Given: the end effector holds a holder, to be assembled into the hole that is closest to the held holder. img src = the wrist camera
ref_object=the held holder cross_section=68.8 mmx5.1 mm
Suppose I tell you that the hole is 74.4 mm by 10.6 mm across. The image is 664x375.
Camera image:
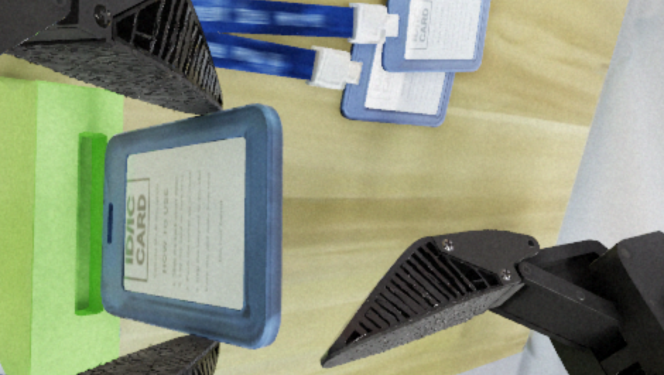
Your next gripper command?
It's lined up and straight, so guide it straight in.
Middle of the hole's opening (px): (91, 222)
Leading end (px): (108, 223)
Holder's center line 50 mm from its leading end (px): (170, 223)
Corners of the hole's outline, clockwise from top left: (78, 131), (107, 133), (103, 313), (74, 316)
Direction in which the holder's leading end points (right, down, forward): [-0.77, 0.05, 0.63]
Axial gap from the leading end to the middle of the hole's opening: 16.5 mm
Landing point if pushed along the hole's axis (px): (93, 223)
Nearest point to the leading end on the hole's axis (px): (106, 222)
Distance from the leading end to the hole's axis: 0.7 mm
